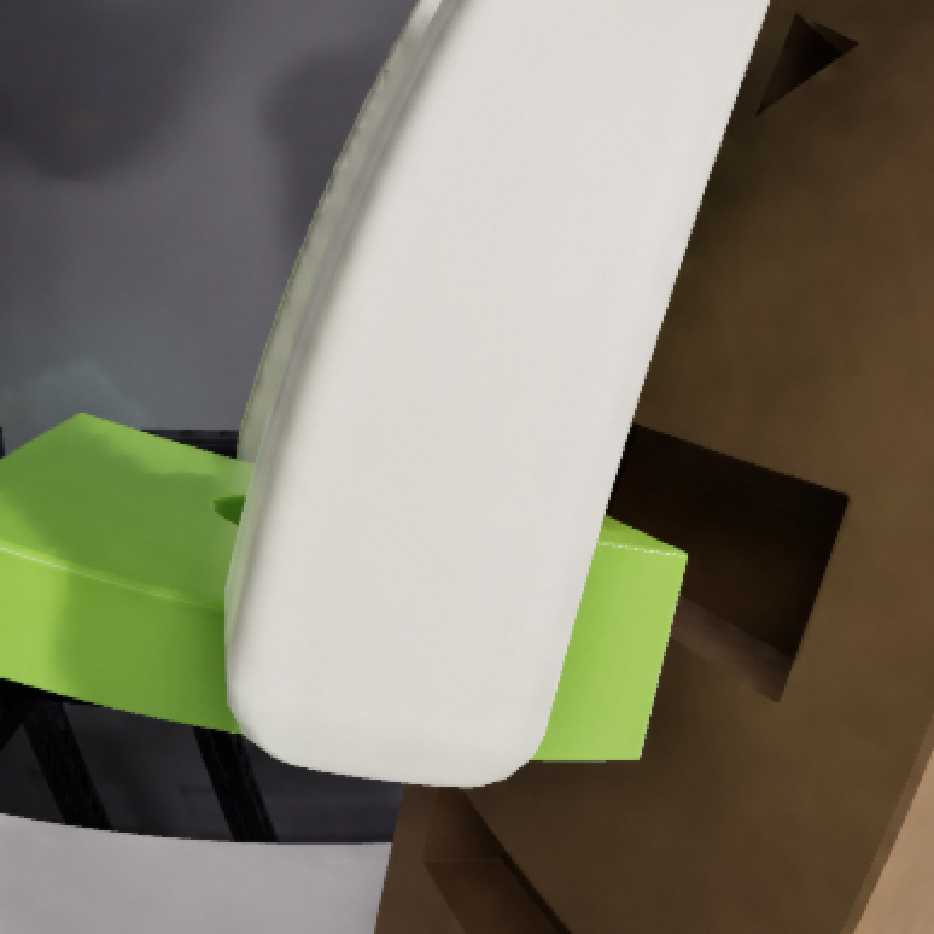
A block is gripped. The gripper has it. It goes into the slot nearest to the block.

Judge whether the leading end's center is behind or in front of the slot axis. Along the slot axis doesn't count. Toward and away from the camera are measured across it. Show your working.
Leading end at [537, 569], slot at [639, 516]
Gap along the axis ≈ 10.8 mm
Pushed straight in, it lands at [610, 583]
Its miss has a component of 15.1 px away from the viewer
Scale that way ≈ 4.67 px/mm
Offset = 15.1 / 4.67 = 3.2 mm
Final answer: behind
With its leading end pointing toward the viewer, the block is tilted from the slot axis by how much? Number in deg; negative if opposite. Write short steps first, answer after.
If it were straight, the block would be seen about 60° from end-on
It's seen about 66° from end-on
Its rear end leans 66 - 60 = 6° away from the viewer, so its leading end points toward the viewer
Final answer: 6
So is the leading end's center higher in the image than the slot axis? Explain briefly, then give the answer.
Leading end at [537, 569], slot at [639, 516]
Gap along the axis ≈ 10.8 mm
Pushed straight in, it lands at [610, 583]
Its miss has a component of 71.9 px toward the bottom of the picture
Scale that way ≈ 7.86 px/mm
Offset = 71.9 / 7.86 = 9.1 mm
Final answer: no
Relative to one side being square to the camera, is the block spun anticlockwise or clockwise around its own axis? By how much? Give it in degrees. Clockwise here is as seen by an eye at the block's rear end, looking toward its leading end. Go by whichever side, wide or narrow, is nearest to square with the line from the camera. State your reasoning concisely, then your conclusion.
Across its leading end, its midline runs from [521, 646] to [556, 489]
Square to the camera, that would run from [528, 651] to [548, 487]
So it's rolled about 13° clockwise
Final answer: 13° clockwise
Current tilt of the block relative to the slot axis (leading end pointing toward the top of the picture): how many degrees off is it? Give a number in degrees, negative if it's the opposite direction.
3
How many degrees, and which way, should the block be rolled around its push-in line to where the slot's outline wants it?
3° clockwise.
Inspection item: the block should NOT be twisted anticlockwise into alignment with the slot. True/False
True
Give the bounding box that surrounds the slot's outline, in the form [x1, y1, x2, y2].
[514, 395, 850, 704]
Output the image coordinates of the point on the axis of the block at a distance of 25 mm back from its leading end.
[331, 530]
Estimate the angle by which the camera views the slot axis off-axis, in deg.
54
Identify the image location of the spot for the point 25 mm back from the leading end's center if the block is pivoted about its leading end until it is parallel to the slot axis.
[338, 521]
